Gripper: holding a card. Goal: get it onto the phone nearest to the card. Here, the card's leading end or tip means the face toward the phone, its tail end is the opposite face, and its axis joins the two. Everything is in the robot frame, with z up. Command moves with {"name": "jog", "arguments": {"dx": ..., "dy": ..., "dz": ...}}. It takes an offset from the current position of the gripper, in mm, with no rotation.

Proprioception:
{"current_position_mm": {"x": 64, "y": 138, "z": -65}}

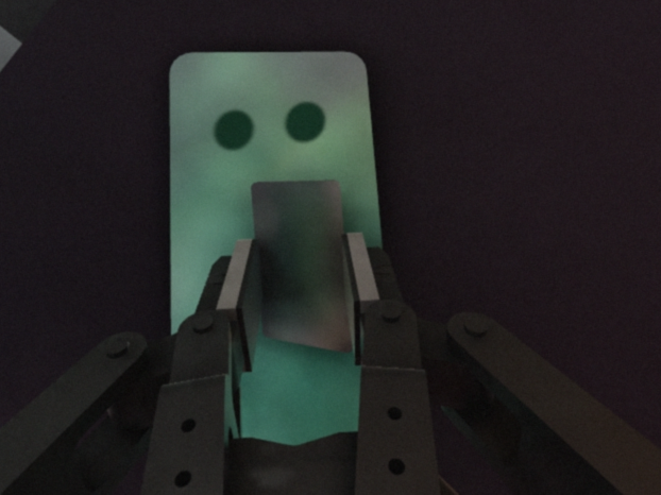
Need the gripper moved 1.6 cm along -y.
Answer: {"name": "jog", "arguments": {"dx": 0, "dy": -16, "dz": 0}}
